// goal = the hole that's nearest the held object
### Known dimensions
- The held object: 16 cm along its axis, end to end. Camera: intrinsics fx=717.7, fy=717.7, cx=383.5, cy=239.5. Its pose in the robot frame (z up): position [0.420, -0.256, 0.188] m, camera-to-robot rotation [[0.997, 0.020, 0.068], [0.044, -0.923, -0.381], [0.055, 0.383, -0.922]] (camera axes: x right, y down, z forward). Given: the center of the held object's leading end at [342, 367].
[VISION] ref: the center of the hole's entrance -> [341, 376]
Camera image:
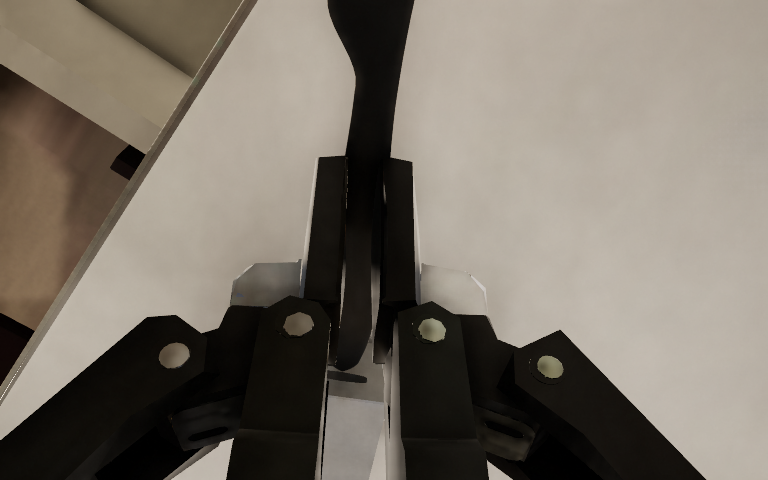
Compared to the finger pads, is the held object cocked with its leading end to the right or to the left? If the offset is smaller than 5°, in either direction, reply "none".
none
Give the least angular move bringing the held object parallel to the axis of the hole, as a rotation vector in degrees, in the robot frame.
[-22, 4, -7]
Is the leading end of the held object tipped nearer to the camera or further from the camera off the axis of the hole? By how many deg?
23° further
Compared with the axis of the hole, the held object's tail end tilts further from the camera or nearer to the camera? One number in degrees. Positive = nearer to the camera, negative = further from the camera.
+23
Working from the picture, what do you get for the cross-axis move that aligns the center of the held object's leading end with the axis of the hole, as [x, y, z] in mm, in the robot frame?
[-0.1, 0.0, 1.9]
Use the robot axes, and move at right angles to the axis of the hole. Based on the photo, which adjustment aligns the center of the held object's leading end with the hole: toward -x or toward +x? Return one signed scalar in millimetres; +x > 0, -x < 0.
0
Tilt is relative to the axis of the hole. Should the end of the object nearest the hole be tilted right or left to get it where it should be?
left
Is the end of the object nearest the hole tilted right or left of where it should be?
right
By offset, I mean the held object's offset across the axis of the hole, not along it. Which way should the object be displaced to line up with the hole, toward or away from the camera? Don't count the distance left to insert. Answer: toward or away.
toward
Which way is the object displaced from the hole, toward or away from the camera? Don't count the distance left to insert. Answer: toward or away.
away
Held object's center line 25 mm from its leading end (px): [348, 309]
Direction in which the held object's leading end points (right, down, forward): [-0.10, 0.70, 0.70]
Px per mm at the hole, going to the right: 3.6
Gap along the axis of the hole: 2 mm
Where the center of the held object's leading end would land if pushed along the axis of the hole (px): [341, 372]
